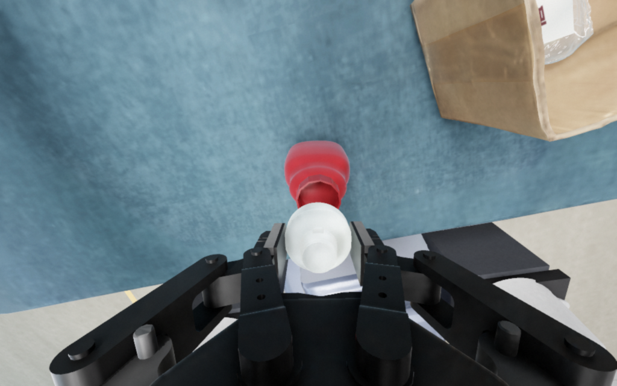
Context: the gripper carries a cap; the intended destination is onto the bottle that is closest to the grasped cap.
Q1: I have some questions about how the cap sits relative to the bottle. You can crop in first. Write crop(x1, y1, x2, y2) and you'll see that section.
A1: crop(190, 120, 370, 300)
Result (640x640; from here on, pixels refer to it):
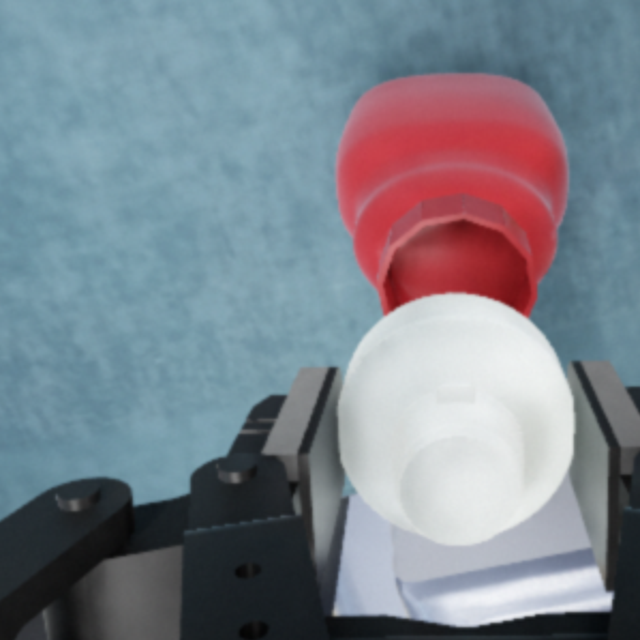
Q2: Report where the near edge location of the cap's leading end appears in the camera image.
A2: [449, 292]
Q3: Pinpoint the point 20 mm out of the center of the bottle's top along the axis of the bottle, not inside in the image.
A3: [460, 332]
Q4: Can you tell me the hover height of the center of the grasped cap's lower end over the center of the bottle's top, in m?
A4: 0.034
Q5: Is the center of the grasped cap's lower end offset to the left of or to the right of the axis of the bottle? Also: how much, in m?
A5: 0.002 m left
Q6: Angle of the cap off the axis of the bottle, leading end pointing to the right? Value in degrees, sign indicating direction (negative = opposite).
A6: 0
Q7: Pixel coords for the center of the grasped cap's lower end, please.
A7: [454, 399]
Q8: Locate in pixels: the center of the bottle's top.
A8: [457, 289]
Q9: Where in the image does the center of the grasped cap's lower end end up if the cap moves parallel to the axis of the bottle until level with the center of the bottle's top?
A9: [451, 316]
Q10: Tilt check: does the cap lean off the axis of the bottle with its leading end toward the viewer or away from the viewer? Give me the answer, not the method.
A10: away
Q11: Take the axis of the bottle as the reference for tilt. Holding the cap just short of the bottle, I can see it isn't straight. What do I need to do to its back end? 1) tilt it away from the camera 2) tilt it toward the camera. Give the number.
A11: 1
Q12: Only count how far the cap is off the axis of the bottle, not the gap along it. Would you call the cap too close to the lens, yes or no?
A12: No
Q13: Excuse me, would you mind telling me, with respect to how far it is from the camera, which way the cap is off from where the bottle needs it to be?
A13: Too far from the camera
